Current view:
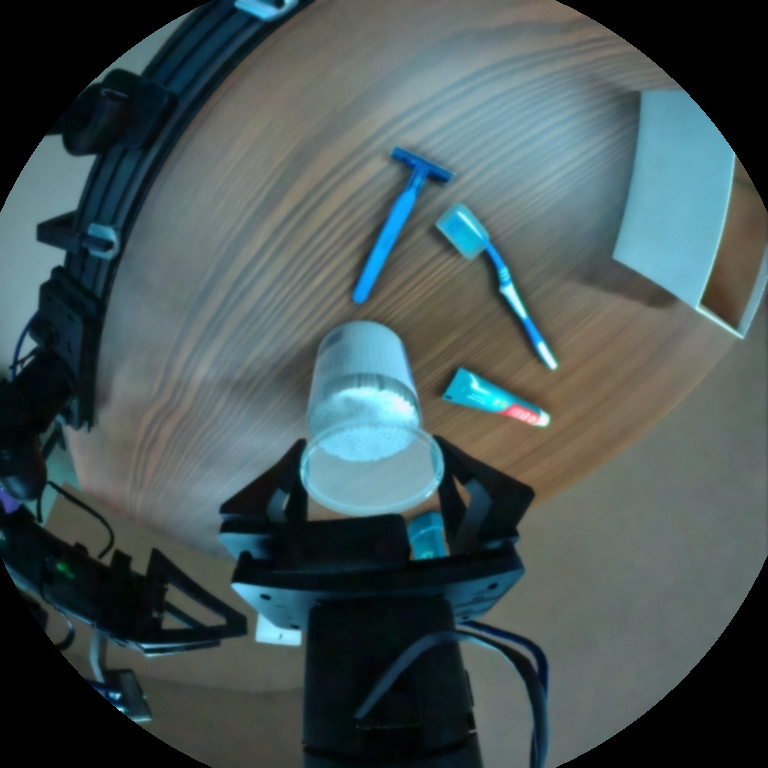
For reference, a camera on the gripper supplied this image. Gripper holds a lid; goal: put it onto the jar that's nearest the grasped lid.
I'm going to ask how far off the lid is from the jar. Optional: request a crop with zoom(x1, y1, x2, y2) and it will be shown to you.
zoom(240, 330, 480, 570)
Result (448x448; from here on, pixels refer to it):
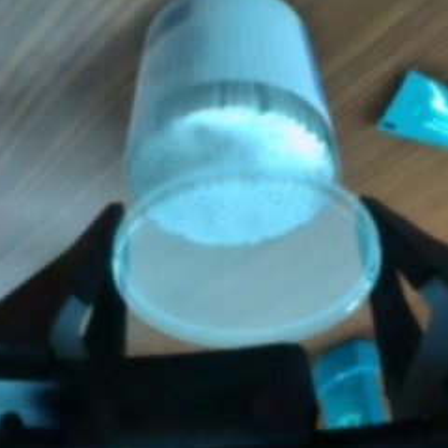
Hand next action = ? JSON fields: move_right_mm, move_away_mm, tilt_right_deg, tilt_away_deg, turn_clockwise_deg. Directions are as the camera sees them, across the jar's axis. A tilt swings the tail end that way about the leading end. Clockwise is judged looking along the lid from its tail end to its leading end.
{"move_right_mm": -2.9, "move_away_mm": -0.2, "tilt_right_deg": 1, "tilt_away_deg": 6, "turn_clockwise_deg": 0}
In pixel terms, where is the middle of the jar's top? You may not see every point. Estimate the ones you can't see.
x=232, y=186
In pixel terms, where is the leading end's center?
x=246, y=264
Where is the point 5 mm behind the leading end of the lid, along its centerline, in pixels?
x=247, y=277
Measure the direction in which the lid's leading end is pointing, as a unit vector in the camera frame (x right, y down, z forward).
[-0.07, -0.54, 0.84]
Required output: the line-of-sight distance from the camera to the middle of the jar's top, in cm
18.6 cm
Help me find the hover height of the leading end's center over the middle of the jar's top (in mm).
32 mm
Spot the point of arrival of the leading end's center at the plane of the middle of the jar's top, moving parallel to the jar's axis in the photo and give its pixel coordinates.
x=241, y=186
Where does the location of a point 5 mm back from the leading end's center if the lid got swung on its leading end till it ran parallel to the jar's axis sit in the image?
x=247, y=278
